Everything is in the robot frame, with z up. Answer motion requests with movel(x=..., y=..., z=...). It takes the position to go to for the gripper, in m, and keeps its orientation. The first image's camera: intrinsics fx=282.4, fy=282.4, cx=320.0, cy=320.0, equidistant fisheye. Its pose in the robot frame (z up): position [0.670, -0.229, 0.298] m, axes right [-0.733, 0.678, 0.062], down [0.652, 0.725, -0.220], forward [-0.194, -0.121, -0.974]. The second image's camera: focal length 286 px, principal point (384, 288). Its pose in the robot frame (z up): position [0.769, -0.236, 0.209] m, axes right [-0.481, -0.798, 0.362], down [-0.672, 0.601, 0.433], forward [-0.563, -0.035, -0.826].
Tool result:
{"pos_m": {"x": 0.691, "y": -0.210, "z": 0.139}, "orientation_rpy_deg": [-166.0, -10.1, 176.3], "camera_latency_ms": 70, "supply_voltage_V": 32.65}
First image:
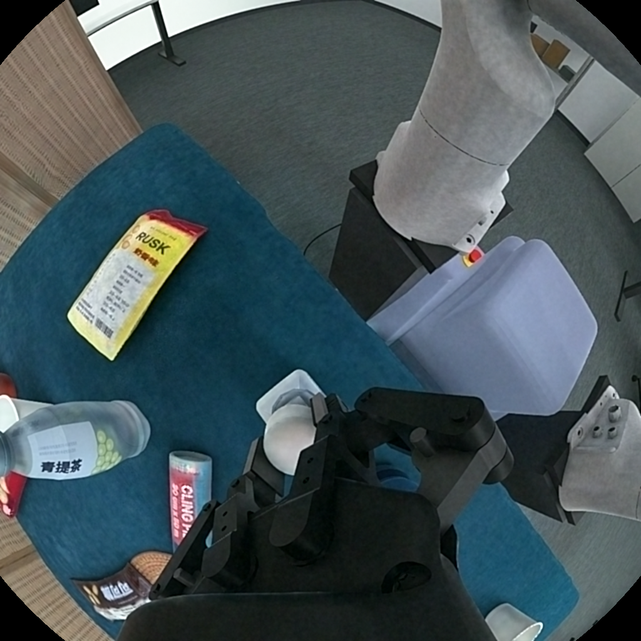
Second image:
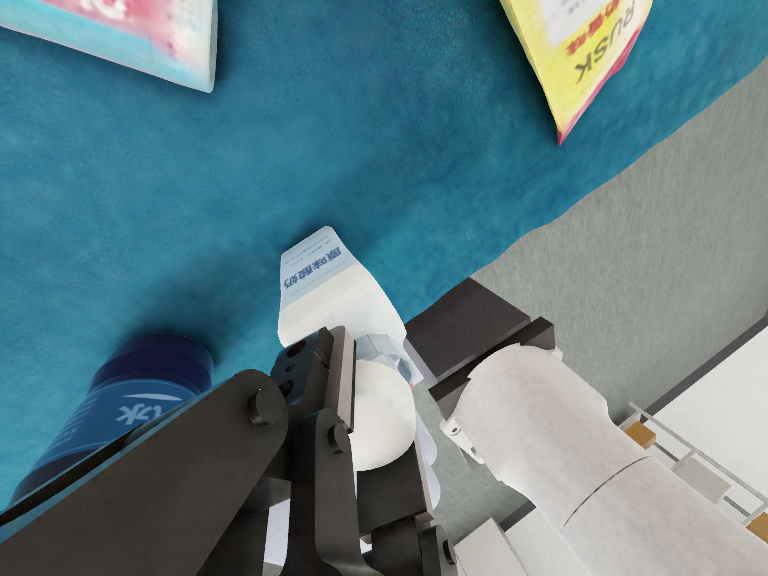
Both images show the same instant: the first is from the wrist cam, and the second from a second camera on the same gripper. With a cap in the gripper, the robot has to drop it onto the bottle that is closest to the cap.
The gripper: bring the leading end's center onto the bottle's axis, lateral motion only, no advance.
movel(x=0.684, y=-0.216, z=0.139)
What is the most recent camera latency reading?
70 ms
